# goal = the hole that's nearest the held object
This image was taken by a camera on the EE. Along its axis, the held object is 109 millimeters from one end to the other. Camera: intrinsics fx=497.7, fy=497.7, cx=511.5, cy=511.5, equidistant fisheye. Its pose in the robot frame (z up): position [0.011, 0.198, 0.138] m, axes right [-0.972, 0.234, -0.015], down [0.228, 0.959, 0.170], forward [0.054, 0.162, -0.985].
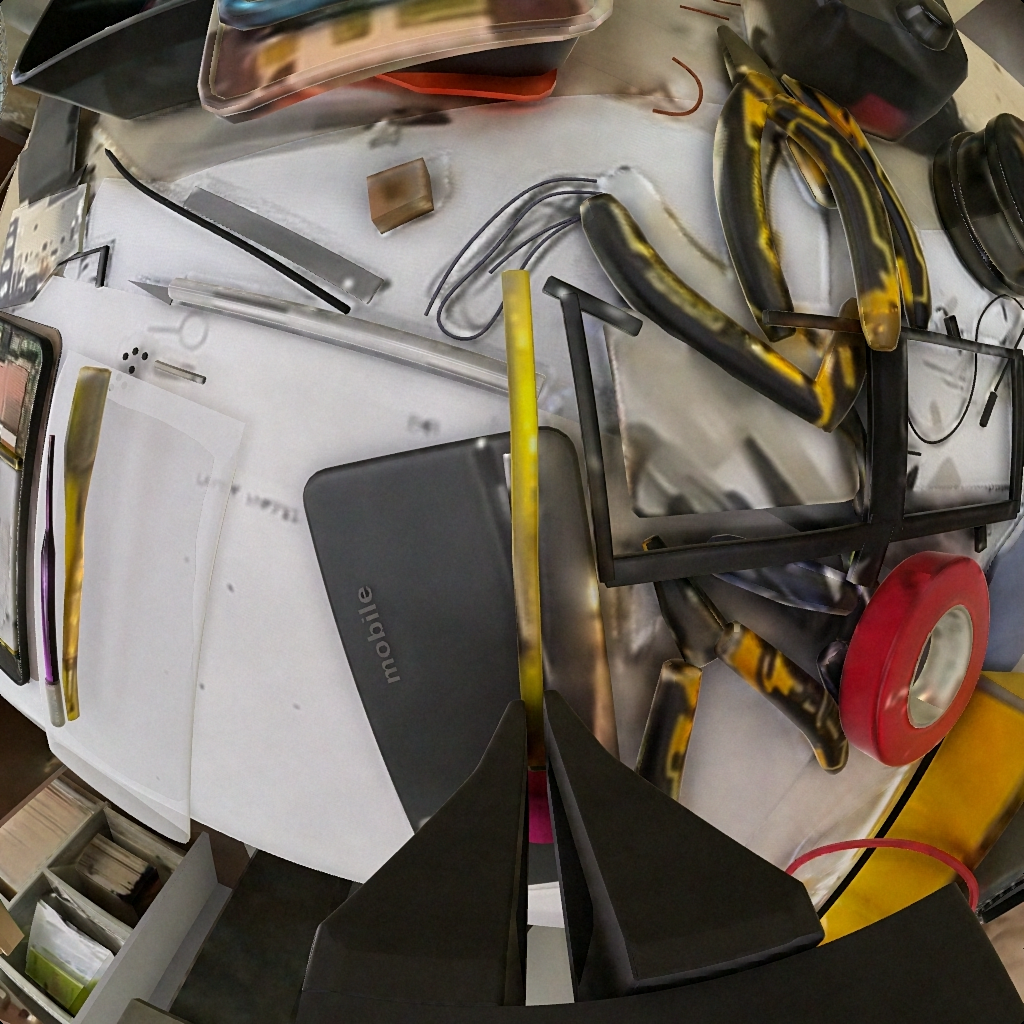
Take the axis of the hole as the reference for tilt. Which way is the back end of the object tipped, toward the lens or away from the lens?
Toward the lens
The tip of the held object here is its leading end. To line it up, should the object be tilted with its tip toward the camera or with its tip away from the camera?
Tilt it 6° with its tip toward the camera.
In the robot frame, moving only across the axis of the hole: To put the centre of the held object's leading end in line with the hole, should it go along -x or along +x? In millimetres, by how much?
2 mm -x
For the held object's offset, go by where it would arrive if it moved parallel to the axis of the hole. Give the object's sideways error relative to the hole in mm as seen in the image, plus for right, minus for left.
-2 mm
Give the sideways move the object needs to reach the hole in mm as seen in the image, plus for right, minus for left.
+2 mm
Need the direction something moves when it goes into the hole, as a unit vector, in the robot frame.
[0.17, 0.99, 0.00]
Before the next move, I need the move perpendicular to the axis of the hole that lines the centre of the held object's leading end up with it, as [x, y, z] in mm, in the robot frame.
[-1.5, 0.3, 0.5]
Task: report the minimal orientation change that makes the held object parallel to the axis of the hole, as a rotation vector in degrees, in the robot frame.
[6, -1, 1]
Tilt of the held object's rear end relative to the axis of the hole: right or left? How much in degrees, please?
1 degree right
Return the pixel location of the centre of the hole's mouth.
(542, 765)
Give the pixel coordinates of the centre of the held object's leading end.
(536, 763)
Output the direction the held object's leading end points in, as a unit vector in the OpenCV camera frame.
[0.05, 0.96, 0.27]
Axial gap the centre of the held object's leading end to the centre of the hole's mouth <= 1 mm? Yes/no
Yes
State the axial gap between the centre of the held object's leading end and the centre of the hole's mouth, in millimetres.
0
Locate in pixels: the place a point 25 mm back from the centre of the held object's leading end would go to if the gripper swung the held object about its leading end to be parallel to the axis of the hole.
(531, 677)
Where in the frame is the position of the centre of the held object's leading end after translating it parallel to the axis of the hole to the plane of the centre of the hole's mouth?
(536, 764)
